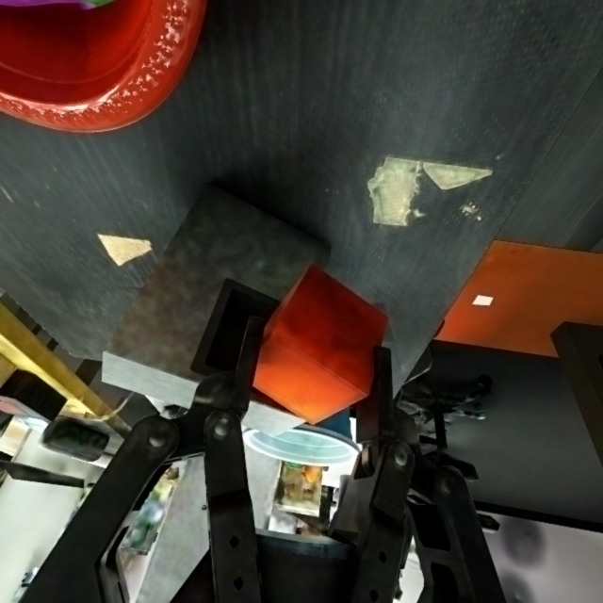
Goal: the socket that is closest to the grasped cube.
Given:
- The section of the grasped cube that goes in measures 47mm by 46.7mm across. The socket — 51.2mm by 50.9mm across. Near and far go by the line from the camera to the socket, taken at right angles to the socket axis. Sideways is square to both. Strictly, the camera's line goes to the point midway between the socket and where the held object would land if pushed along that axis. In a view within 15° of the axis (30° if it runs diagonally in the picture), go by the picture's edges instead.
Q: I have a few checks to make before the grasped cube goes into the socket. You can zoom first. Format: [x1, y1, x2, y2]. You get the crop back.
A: [90, 260, 390, 560]
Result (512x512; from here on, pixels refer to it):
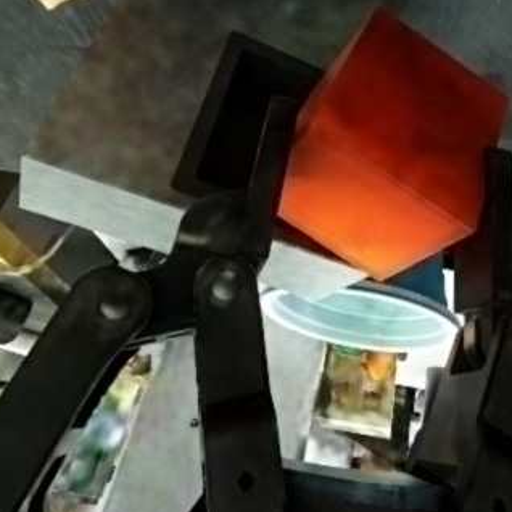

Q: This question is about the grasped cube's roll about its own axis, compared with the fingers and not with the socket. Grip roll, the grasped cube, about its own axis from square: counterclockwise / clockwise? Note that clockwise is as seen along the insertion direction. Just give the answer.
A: Clockwise

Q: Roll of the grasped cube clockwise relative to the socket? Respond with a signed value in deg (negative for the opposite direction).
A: 14

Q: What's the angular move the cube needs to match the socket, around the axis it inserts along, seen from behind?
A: 14 degrees counterclockwise

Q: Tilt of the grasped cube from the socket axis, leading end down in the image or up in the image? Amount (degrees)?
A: Down, 1°

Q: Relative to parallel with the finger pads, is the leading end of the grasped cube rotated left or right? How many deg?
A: Left, 11°
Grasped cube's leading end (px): (343, 178)
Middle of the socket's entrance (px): (293, 136)
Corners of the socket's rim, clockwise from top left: (242, 47), (370, 103), (348, 233), (193, 177)
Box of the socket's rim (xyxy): [193, 47, 370, 233]
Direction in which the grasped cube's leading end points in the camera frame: [-0.46, 0.52, 0.72]
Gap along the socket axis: 7 mm
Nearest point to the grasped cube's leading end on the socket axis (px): (301, 127)
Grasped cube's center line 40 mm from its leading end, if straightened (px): (411, 124)
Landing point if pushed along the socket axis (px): (334, 186)
